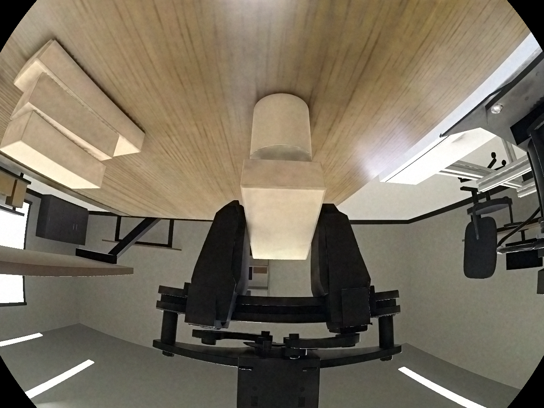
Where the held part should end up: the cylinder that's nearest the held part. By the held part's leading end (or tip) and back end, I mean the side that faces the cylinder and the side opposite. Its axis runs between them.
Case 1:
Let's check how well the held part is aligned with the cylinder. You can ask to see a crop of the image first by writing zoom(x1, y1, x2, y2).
zoom(190, 120, 340, 270)
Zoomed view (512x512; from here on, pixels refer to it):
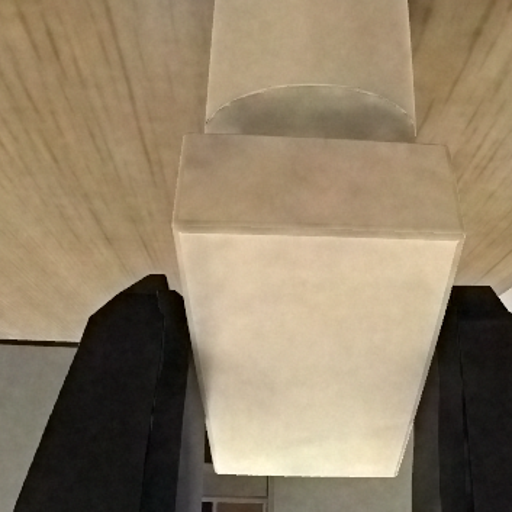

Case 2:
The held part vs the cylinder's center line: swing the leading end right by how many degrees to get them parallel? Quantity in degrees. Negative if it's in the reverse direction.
0

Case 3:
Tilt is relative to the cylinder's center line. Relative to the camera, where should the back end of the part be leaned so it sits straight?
Away from the camera

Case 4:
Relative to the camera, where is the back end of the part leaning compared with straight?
Toward the camera

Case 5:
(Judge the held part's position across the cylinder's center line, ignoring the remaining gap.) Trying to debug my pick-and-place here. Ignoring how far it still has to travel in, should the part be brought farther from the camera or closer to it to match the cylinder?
Closer

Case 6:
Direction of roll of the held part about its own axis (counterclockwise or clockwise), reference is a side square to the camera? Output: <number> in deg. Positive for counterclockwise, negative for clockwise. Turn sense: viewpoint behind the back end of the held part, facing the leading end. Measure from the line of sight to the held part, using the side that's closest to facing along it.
-1
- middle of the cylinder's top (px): (310, 139)
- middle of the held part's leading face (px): (312, 299)
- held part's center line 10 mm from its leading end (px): (311, 358)
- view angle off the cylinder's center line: 64 degrees
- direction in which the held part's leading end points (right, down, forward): [0.03, -0.79, 0.62]
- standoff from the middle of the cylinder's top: 20.1 mm
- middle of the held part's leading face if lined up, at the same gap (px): (309, 280)
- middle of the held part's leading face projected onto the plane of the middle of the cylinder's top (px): (312, 169)
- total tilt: 23 degrees
